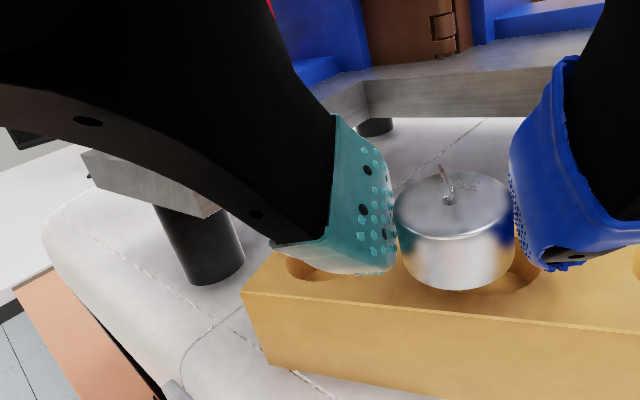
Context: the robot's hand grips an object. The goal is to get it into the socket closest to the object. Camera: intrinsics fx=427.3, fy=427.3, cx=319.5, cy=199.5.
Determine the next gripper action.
Swing the object's back end 6.5° away from the viewer, pivoting on its bottom. Shift the object 5.8 mm to the right and 5.6 mm away from the viewer. Then guide it straight in.
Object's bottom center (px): [456, 252]
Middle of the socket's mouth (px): [483, 260]
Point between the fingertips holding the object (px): [454, 241]
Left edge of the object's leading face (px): [402, 256]
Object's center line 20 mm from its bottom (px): [446, 179]
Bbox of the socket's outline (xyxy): [429, 232, 542, 295]
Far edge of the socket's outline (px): [478, 232]
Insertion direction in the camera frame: [0.24, 0.87, 0.42]
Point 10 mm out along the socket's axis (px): [479, 225]
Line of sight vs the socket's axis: 53.8°
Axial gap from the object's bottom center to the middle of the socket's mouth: 6.7 mm
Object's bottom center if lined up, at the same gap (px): [480, 237]
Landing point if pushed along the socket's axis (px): [459, 276]
